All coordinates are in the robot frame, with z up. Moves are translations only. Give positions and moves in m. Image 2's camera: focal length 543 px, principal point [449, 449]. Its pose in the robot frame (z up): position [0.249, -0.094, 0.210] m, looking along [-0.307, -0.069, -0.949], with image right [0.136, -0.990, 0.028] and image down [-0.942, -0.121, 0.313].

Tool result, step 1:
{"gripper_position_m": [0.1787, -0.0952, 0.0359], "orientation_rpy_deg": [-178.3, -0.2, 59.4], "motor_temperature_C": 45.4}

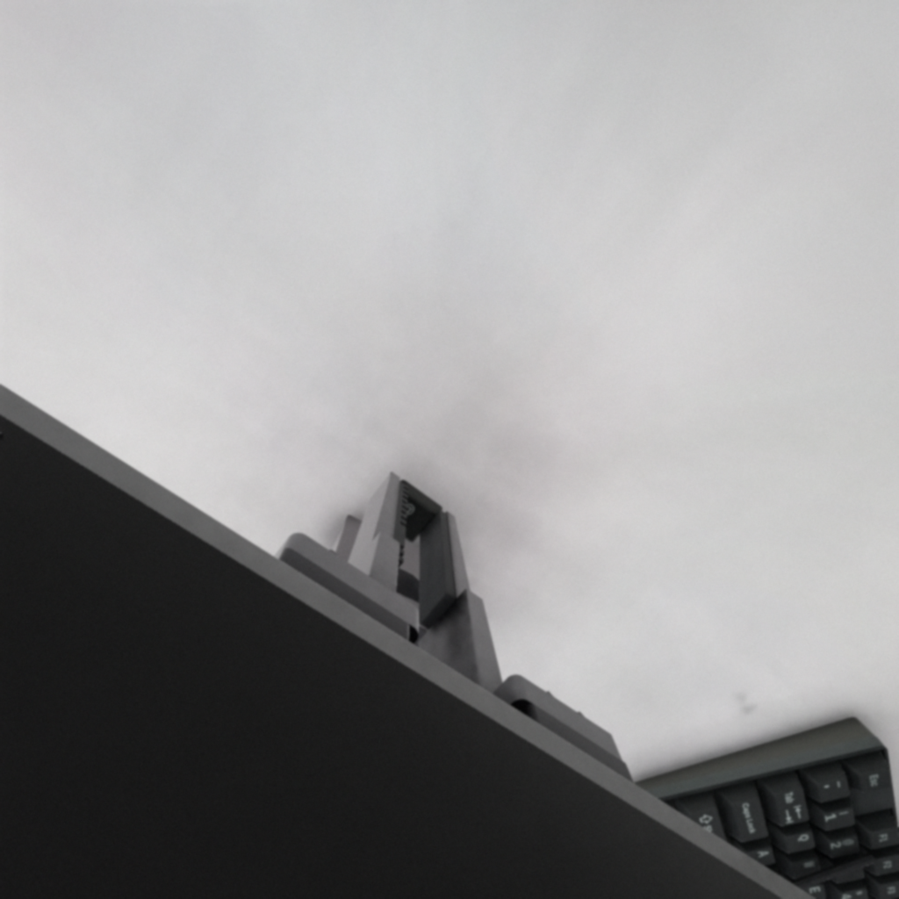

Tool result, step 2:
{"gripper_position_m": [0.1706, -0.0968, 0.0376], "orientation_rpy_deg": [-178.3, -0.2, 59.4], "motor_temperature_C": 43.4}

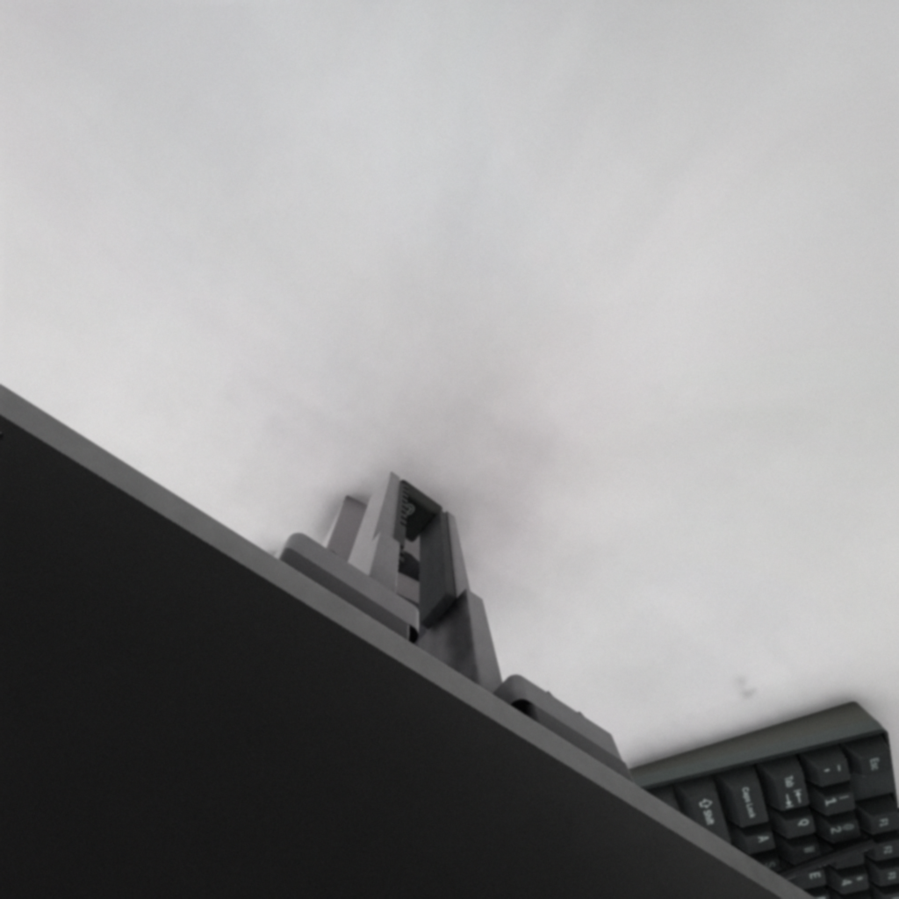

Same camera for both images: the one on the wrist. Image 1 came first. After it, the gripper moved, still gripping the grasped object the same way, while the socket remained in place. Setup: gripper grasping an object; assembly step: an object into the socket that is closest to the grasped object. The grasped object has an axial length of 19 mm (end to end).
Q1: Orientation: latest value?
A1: [-178.3, -0.2, 59.4]

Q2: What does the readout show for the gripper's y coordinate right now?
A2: -0.0968

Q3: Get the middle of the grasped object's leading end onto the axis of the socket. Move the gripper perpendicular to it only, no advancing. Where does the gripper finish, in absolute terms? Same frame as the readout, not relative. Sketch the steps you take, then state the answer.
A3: Now at [0.1706, -0.0968, 0.0376]
Move by [-0.0039, -0.0097, -0.0059]
x: 0.1706 - 0.0039 = 0.1667
y: -0.0968 - 0.0097 = -0.1065
z: 0.0376 - 0.0059 = 0.0317
So: [0.1667, -0.1065, 0.0317]

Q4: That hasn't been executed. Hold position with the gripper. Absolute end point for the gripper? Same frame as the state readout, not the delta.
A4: [0.1706, -0.0968, 0.0376]

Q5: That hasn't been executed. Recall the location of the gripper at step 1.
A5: [0.1787, -0.0952, 0.0359]
